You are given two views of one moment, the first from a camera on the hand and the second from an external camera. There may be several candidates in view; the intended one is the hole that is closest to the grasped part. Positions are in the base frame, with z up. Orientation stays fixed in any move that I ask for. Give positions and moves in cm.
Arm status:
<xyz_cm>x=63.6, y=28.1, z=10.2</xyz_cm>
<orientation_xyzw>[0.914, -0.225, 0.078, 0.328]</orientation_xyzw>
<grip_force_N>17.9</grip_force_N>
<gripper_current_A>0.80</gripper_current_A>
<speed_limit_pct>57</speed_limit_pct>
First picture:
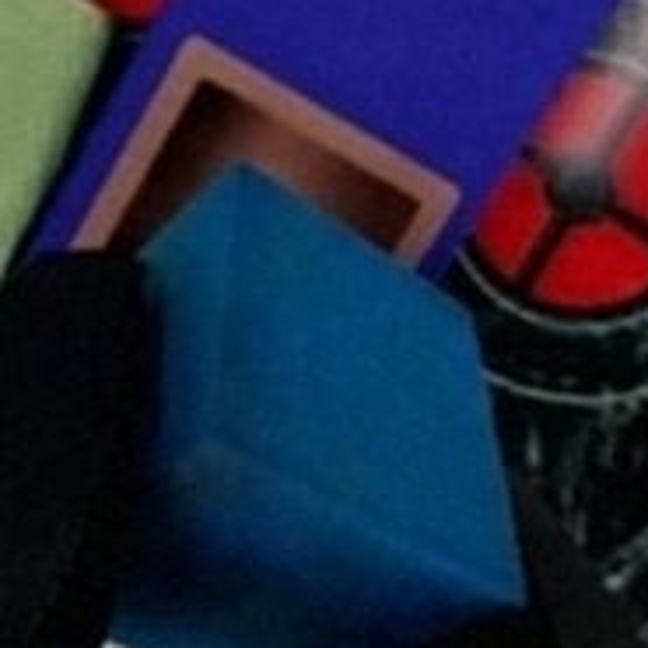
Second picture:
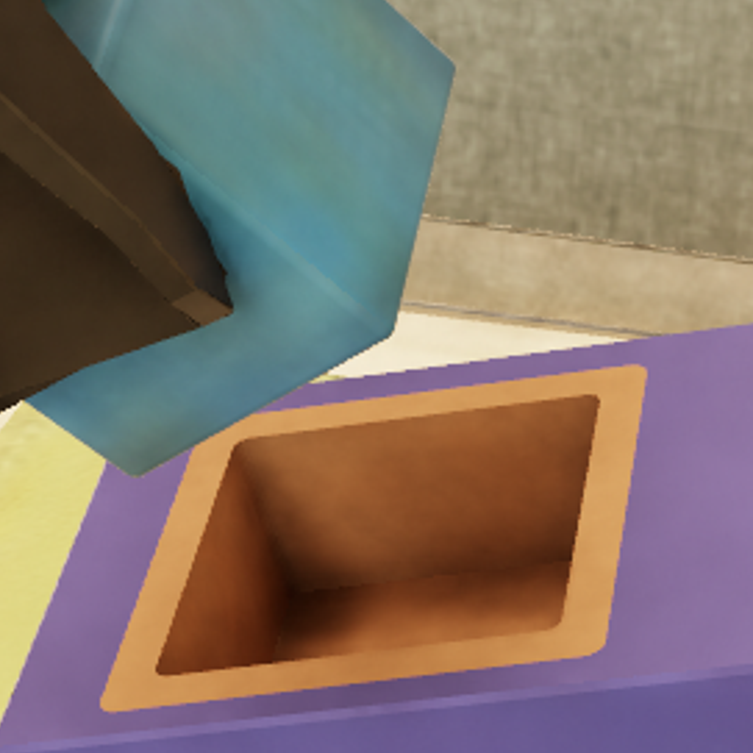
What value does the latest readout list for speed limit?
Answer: 57%
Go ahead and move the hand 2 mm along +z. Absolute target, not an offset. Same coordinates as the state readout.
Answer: x=63.6, y=28.1, z=10.4
